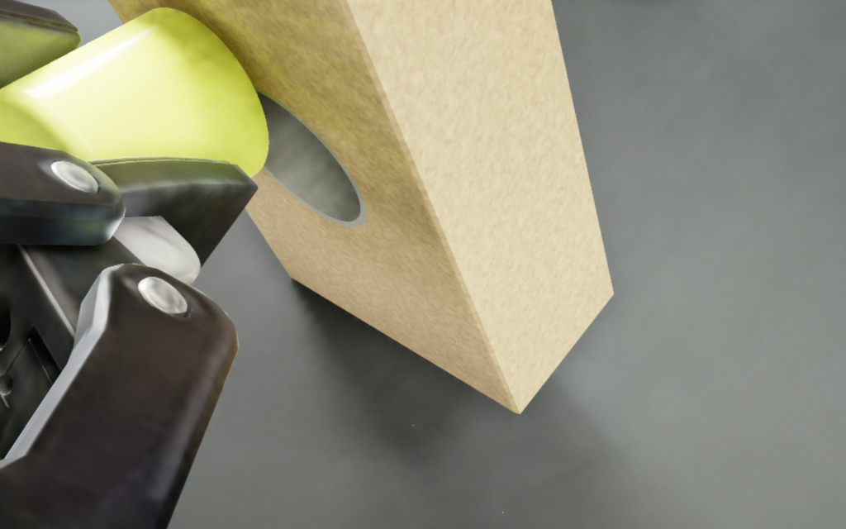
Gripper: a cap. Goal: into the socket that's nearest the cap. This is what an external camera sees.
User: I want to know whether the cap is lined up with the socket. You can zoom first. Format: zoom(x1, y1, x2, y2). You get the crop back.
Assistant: zoom(10, 0, 530, 520)
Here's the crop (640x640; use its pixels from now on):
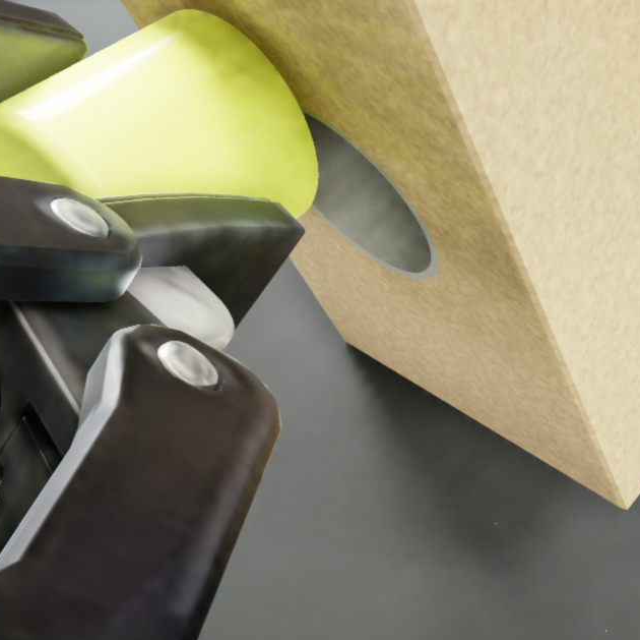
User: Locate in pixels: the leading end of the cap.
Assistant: (235, 118)
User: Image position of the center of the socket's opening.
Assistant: (346, 192)
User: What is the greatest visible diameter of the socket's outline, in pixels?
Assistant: 226 px
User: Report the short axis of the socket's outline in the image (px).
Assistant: 70 px
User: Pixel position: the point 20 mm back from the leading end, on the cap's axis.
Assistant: (115, 191)
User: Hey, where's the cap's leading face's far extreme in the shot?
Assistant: (196, 157)
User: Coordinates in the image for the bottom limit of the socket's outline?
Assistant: (422, 271)
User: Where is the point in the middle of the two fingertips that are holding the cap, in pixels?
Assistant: (141, 182)
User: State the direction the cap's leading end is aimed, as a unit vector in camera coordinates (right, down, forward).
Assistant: [0.61, -0.55, 0.57]
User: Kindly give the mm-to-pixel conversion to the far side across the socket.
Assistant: 2.2
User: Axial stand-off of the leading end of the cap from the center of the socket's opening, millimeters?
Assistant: 6 mm
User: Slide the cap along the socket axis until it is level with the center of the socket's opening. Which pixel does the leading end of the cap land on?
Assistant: (265, 90)
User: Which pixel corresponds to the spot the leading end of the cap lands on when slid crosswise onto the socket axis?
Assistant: (318, 219)
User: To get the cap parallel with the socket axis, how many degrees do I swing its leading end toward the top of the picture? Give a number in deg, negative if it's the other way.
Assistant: 8.8
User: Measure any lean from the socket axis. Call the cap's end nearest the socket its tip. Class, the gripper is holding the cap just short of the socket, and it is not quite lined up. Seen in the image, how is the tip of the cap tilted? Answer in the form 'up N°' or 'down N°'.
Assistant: down 8.8°
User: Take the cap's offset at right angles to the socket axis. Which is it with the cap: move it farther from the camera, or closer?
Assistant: Move it farther from the camera, 5 mm.
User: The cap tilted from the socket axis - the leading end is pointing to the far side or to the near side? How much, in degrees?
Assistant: far side, 14.2°
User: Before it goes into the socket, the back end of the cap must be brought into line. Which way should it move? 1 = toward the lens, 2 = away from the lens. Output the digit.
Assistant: 2
